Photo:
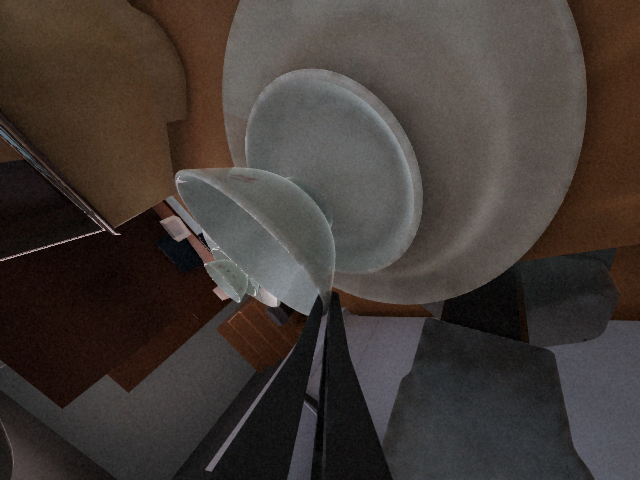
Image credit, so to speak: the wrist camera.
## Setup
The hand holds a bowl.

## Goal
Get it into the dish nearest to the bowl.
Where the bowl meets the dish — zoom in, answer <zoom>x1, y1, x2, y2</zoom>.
<zoom>120, 0, 500, 380</zoom>
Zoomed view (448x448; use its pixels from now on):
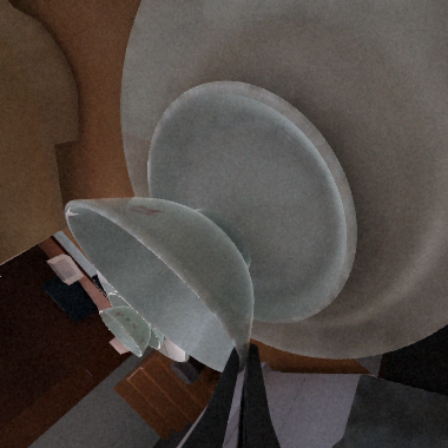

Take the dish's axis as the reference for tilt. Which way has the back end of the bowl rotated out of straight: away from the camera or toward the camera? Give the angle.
Away from the camera, 5.8°

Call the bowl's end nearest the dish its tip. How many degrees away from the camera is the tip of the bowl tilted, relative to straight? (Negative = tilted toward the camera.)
-5.8°

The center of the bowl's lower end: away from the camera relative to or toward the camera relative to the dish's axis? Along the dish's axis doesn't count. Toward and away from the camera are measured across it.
Away

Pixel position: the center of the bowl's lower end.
[218, 243]

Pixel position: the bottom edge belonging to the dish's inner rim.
[287, 320]

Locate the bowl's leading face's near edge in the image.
[239, 228]

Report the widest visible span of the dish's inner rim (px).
244 px

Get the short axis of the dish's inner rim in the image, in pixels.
177 px

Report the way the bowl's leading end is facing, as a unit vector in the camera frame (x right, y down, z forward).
[0.58, -0.65, 0.50]

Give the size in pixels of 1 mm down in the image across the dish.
1.5

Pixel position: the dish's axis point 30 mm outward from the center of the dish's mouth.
[197, 259]

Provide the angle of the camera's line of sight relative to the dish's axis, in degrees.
47.0°

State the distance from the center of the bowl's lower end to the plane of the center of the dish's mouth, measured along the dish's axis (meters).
0.005 m

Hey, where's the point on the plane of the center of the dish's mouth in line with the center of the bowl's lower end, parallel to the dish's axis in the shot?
[223, 240]
